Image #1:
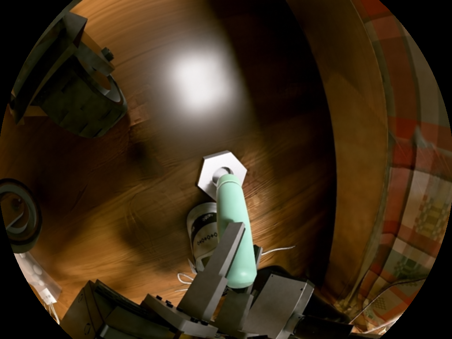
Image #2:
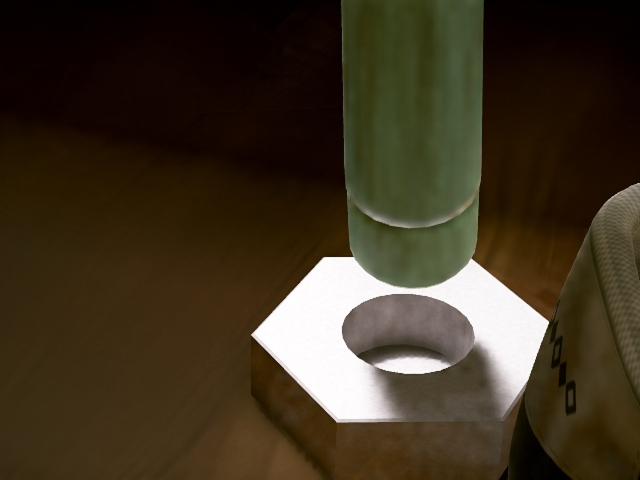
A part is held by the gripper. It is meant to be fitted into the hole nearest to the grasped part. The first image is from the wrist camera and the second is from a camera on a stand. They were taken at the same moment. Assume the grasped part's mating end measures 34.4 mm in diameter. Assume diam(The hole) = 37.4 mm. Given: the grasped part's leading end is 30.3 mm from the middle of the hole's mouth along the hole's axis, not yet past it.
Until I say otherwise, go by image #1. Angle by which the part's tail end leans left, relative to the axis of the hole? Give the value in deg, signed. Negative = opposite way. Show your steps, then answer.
Leading end at (228,183)
50 mm back along its center line: (230,203)
If it were straight, that would be at (240,198)
The difference has a component of 9.6 px left
At about 0.79 px/mm, that's 9.6 / 0.79 = 12.2 mm
Its tail end leans asin(12.2 / 50) = 14° that way, so its leading end points right
Final answer: 14
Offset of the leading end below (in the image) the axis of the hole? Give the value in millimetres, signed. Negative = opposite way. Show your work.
Leading end at (228,183), hole at (223,177)
Gap along the axis ≈ 30.3 mm
Pushed straight in, it lands at (223,177)
Its miss has a component of 0.2 px up in the image
Scale that way ≈ 0.57 px/mm
Offset = 0.2 / 0.57 = 0.4 mm
Final answer: -0.4
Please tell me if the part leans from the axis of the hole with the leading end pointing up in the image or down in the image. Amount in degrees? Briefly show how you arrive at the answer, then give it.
Leading end at (228,183)
50 mm back along its center line: (230,203)
If it were straight, that would be at (240,198)
The difference has a component of 4.1 px down in the image
At about 0.73 px/mm, that's 4.1 / 0.73 = 5.6 mm
Its tail end leans asin(5.6 / 50) = 6° that way, so its leading end points up in the image
Final answer: 6° up
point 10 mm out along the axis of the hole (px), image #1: (224,179)
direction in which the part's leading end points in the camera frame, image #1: [-0.04, -0.38, 0.92]
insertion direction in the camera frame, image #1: [-0.28, -0.26, 0.92]
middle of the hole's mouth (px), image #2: (408,332)
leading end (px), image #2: (412,243)
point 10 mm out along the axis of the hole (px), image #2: (410,303)
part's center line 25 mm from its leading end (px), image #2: (412,180)
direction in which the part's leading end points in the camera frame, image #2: [0.04, 0.66, 0.75]
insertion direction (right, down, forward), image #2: [-0.03, 0.83, 0.56]
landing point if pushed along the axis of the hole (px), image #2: (406,332)
